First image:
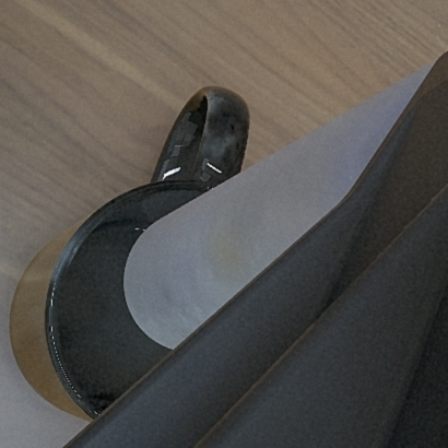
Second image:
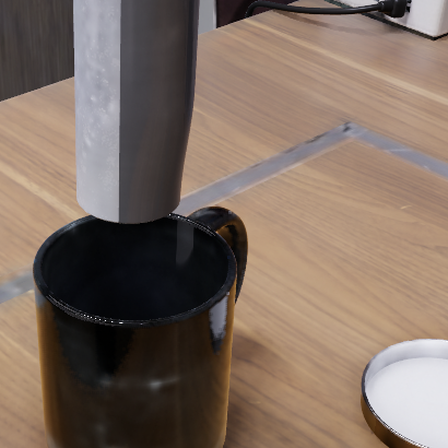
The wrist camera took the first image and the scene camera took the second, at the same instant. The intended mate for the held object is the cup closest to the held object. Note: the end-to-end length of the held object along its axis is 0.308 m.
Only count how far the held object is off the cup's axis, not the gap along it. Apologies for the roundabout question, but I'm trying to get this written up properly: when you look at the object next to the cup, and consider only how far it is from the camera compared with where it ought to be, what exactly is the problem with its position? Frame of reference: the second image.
It's too far from the camera

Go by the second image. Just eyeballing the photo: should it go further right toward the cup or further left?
It should go further right.

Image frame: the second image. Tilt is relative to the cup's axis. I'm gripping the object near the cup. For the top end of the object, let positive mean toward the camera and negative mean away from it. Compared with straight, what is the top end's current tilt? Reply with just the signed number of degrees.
-2
